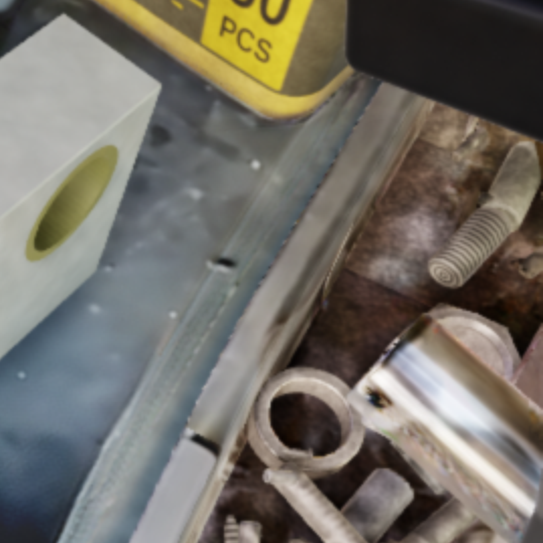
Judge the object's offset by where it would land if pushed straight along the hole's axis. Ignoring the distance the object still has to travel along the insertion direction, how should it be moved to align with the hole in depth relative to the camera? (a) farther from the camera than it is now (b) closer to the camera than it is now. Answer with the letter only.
a
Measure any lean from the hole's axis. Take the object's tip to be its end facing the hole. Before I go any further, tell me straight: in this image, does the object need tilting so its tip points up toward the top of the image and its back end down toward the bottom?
No
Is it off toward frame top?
Yes
